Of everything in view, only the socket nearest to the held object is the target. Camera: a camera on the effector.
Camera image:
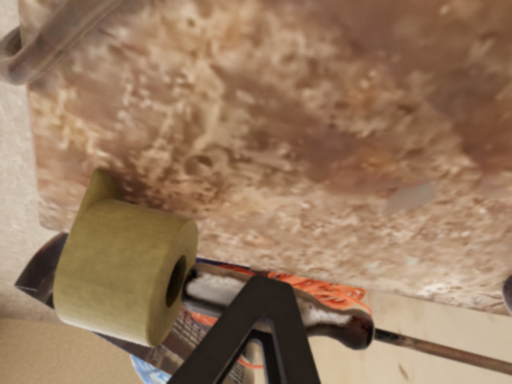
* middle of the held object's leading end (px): (184, 283)
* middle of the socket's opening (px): (176, 280)
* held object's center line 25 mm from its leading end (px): (250, 300)
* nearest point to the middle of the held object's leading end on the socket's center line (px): (184, 282)
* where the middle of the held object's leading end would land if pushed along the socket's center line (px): (177, 281)

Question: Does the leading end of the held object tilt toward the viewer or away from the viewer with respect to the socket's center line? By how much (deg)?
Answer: 1° toward

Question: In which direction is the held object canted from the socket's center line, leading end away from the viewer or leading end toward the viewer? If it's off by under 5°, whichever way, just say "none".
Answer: none
